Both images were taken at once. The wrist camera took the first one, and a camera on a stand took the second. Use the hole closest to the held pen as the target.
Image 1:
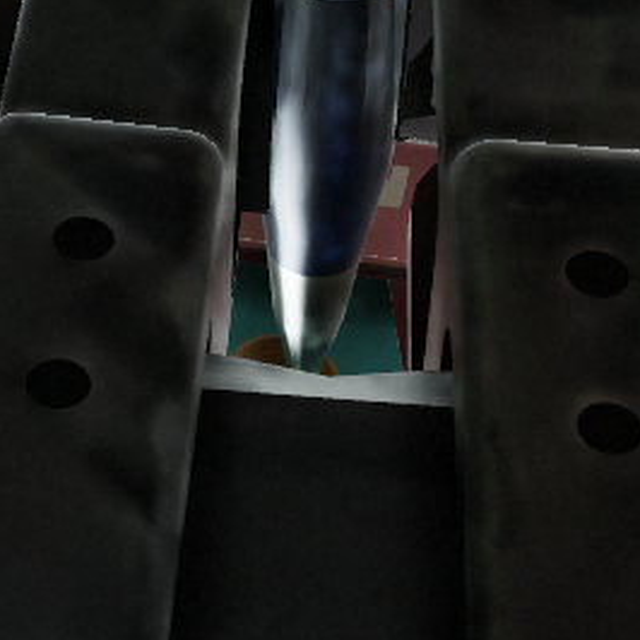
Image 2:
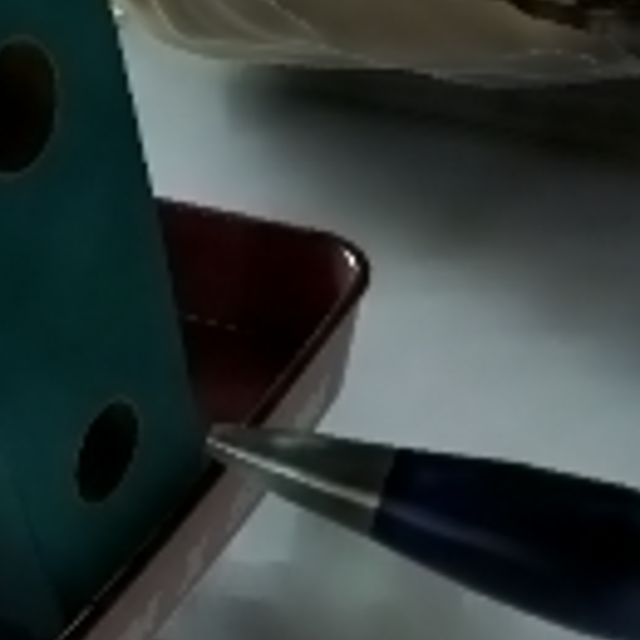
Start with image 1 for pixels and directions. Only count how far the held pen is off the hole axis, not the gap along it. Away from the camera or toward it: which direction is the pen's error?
Toward the camera.
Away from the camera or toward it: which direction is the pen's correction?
Away from the camera.
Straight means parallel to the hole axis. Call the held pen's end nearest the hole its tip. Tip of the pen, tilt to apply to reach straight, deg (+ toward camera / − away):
-5°
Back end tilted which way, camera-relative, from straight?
Away from the camera.
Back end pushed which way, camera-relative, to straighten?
Toward the camera.
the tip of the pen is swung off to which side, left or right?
right
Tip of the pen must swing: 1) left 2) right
1
